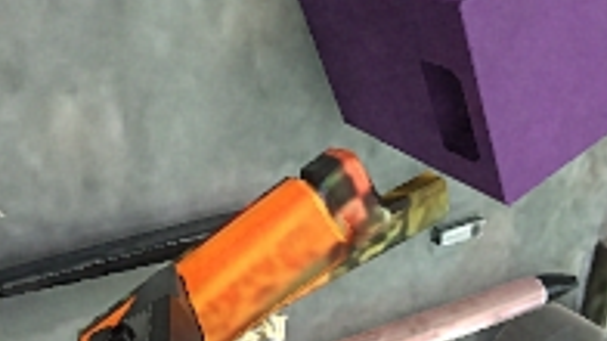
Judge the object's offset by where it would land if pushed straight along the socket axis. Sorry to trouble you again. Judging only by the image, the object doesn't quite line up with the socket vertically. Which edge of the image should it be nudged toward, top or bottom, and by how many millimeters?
Top, 1.8 mm
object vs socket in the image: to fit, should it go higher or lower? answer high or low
high
